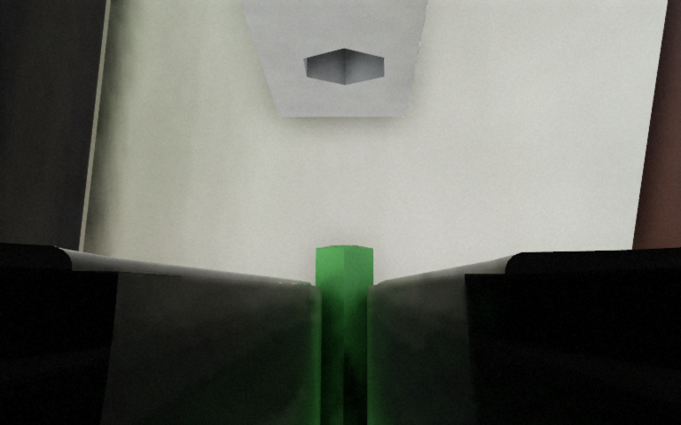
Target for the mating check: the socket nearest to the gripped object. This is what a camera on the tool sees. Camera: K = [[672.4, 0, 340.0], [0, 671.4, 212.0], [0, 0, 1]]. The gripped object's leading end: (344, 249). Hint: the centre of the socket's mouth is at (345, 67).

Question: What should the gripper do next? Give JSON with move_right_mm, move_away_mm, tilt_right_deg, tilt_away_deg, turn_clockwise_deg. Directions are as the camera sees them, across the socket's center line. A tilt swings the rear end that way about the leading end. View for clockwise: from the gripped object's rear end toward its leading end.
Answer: {"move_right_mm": -0.1, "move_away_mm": -1.7, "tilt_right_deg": 0, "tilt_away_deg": 1, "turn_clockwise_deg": 0}
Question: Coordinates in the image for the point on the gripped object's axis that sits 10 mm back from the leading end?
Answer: (344, 333)
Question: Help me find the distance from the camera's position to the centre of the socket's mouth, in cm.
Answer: 8.6 cm
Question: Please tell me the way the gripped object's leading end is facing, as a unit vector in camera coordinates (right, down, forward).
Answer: [0.01, -0.97, 0.22]
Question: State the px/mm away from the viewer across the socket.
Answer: 3.3
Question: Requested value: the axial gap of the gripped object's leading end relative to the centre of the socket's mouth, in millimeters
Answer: 22.7
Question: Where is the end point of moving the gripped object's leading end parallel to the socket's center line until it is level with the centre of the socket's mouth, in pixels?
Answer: (345, 73)
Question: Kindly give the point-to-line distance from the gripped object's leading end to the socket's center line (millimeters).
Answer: 1.7
